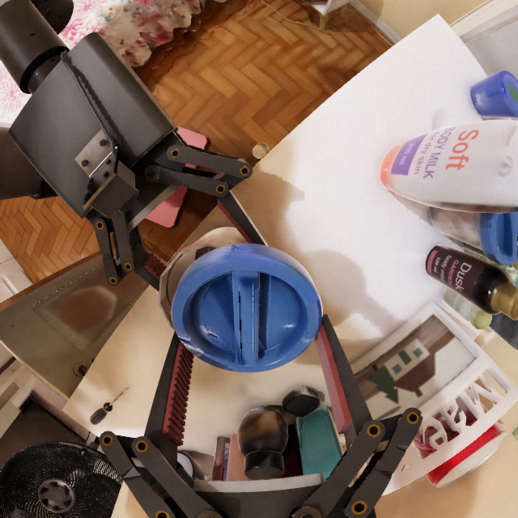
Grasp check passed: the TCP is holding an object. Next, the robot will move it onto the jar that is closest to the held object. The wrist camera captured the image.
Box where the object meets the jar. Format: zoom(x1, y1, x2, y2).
zoom(80, 170, 350, 440)
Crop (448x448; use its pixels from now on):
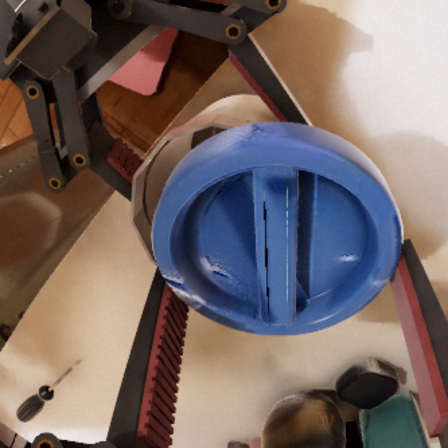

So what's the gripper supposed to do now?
Tilt the object's rear end 3° left and 9° towards the camera, pivoting on its leading end. Move the object 21 mm left and 5 mm away from the camera. Then guide it straight on.
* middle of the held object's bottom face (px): (276, 228)
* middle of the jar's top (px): (222, 219)
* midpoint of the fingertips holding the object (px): (284, 254)
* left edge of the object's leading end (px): (160, 208)
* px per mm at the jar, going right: 2.5
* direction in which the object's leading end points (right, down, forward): [-0.04, -0.44, 0.90]
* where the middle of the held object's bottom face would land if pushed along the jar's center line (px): (276, 217)
